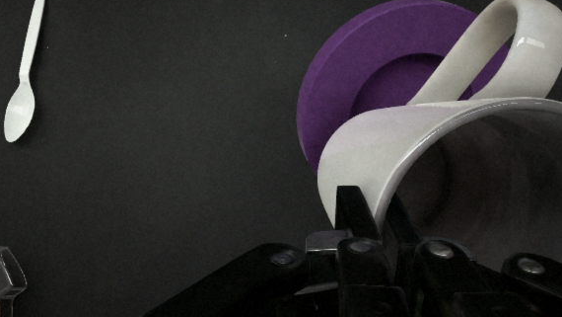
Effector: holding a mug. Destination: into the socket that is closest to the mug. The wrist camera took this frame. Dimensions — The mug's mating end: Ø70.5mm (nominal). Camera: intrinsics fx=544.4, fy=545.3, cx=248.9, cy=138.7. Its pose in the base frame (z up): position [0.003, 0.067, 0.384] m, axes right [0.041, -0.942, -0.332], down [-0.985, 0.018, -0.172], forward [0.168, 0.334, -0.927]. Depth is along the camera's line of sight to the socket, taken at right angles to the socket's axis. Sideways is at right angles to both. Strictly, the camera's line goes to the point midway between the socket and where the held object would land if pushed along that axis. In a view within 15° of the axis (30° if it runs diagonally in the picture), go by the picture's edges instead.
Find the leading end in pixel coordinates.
(384, 175)
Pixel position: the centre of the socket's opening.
(411, 116)
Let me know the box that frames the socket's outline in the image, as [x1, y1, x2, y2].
[349, 52, 473, 174]
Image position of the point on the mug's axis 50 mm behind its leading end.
(418, 195)
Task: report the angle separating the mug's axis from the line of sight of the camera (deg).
19°
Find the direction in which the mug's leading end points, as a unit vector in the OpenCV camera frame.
[-0.04, -0.10, 0.99]
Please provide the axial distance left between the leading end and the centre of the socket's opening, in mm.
28.3 mm
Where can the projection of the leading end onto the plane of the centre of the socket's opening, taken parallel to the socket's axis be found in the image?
(365, 152)
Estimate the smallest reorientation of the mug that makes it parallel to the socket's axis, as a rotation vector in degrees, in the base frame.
[7, -17, -5]
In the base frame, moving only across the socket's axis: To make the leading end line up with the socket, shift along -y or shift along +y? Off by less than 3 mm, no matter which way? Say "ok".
-y
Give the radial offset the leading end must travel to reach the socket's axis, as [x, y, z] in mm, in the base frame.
[20.0, -25.1, -0.3]
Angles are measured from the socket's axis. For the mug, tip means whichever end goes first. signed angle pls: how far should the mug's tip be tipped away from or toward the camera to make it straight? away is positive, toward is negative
-17°
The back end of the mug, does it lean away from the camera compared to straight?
No
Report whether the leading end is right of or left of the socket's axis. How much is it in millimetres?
left, 31.9 mm
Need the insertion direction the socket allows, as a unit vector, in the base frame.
[0.53, 0.43, -0.72]
